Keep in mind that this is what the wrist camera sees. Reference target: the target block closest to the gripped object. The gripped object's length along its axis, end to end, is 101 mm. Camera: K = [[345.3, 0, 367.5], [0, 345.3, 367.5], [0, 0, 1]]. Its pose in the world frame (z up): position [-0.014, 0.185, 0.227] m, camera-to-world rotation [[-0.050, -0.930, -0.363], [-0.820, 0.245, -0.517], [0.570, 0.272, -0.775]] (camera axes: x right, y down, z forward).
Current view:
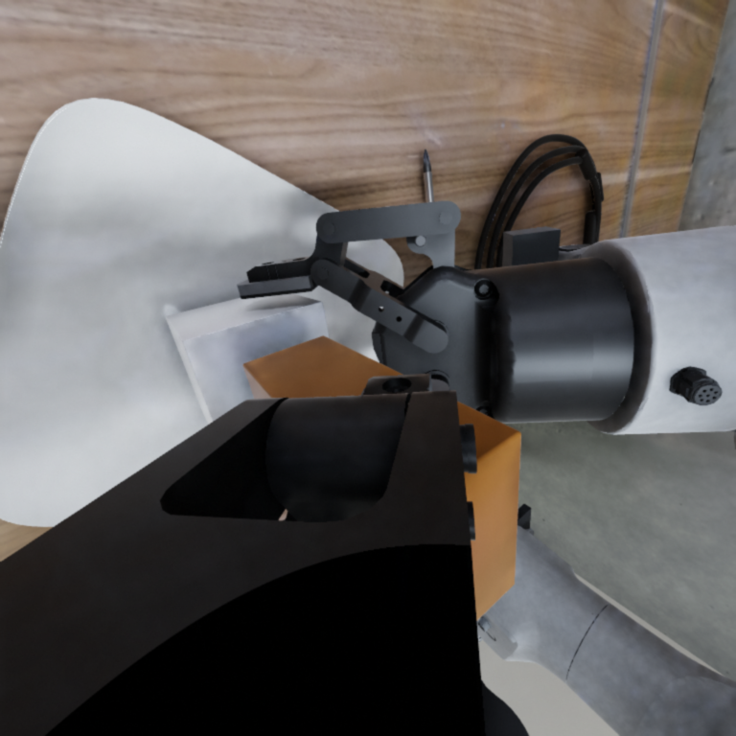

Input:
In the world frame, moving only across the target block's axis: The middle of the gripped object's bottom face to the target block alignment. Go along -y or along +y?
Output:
+y

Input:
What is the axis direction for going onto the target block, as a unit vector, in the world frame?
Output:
[0.00, 0.00, -1.00]

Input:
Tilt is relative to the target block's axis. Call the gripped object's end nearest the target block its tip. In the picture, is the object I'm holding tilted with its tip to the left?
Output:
No

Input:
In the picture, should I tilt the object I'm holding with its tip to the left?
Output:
Yes

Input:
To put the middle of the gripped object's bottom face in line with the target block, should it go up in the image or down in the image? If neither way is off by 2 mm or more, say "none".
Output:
Up

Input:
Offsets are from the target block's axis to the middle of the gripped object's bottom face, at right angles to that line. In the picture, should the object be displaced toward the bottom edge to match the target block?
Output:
No

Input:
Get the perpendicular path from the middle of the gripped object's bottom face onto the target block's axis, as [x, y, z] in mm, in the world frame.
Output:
[5.3, 3.6, 0.0]

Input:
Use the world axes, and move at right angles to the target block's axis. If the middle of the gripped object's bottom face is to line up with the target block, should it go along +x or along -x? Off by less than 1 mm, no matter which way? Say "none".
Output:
+x

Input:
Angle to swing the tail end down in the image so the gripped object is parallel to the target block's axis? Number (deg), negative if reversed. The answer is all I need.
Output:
0

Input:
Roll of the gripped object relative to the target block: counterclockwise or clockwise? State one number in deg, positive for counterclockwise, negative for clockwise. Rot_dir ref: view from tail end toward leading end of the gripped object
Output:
+1
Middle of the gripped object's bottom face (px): [300, 402]
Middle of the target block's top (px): [277, 382]
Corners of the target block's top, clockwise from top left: [181, 340], [323, 300], [344, 411], [229, 466]
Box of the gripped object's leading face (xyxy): [241, 334, 345, 466]
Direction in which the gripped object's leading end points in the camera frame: [-0.54, -0.29, 0.79]
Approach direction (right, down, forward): [-0.57, -0.27, 0.78]
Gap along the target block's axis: 17 mm
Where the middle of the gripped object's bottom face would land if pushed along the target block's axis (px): [285, 389]
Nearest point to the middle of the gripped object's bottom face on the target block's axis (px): [291, 393]
